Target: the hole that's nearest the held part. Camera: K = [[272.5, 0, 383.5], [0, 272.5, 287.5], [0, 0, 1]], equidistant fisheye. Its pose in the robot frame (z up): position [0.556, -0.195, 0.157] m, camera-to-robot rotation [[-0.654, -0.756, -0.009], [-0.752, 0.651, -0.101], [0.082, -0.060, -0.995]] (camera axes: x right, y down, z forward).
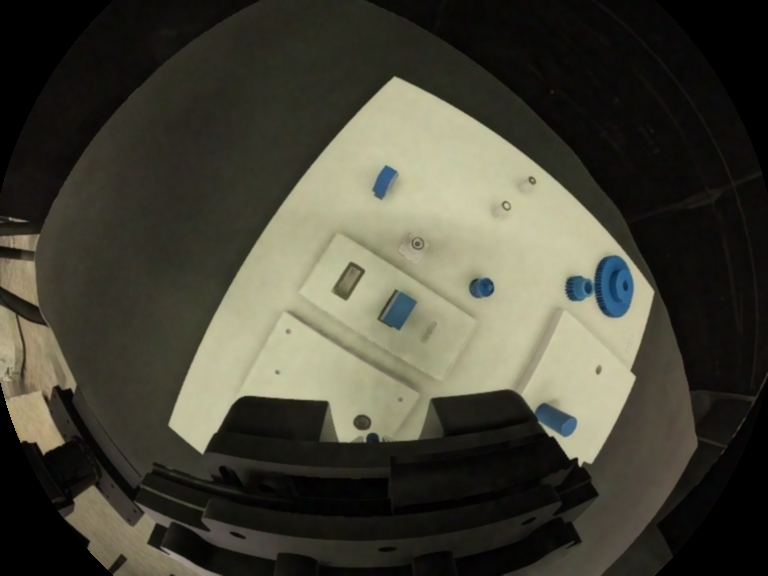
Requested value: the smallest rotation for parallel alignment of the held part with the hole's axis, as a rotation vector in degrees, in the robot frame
[0, -2, 0]
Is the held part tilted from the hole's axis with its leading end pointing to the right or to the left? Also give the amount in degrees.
Can't tell exactly from this view: probably between 12° left and 17° right. A closer look or another angle would help.
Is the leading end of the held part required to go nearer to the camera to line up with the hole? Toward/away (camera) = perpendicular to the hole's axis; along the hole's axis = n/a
yes
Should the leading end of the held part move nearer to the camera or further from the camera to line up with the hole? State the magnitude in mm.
3.4 mm nearer
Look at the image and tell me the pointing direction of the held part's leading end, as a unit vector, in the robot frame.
[-0.03, 0.00, -1.00]
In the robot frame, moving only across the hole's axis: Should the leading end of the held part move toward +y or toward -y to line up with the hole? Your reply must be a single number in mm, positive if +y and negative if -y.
2.7
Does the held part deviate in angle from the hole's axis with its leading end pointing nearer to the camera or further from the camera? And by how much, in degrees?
Hard to tell from this view: probably between 5° nearer and 27° further. I'd look again from closer, or from another side.
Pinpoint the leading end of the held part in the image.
[372, 437]
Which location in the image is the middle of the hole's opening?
[362, 422]
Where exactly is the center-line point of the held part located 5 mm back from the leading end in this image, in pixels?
[372, 441]
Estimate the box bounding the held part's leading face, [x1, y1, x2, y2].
[366, 432, 378, 443]
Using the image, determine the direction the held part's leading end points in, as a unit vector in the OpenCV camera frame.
[-0.07, 0.08, 0.99]
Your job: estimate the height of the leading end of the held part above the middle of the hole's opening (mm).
17.7
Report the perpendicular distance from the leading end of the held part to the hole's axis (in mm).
7.1
